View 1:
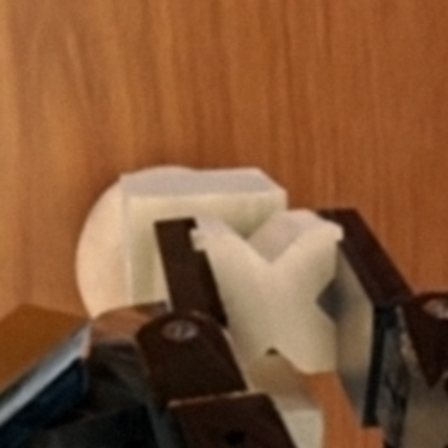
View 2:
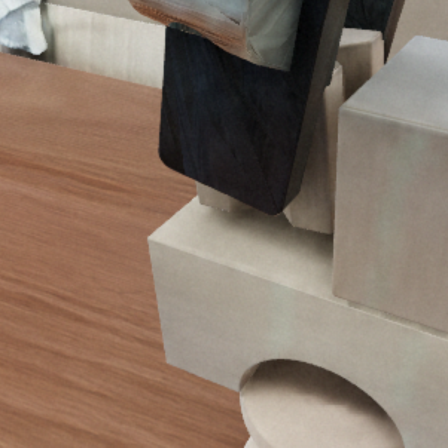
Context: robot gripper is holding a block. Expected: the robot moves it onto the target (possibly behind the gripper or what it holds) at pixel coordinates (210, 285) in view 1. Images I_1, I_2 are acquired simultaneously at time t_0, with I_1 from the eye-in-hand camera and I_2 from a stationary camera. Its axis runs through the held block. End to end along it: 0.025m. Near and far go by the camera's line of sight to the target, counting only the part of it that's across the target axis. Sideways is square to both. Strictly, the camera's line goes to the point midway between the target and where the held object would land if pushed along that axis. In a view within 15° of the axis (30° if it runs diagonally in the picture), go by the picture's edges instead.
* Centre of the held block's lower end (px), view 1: (245, 278)
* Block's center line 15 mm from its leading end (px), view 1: (260, 294)
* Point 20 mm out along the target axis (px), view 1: (224, 318)
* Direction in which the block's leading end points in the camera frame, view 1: [-0.01, 0.00, 1.00]
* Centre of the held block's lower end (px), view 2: (296, 183)
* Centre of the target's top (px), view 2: (288, 216)
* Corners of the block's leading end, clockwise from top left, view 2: (197, 205), (270, 143), (385, 163), (331, 236)
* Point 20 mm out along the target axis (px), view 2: (287, 108)
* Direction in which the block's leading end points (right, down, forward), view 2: [0.01, 0.86, 0.51]
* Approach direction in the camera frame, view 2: [-0.07, 0.83, 0.55]
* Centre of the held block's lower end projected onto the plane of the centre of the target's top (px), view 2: (296, 194)
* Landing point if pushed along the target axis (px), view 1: (244, 275)
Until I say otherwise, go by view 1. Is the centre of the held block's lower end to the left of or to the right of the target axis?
Right
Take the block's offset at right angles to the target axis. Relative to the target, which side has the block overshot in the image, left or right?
Right
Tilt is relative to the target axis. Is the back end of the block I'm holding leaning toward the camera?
Yes.
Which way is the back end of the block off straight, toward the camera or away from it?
Toward the camera, by 4.4°.
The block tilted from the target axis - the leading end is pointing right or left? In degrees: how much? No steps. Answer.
2.9° left
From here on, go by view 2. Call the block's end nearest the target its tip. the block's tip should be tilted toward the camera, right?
no
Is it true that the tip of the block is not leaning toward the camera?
No
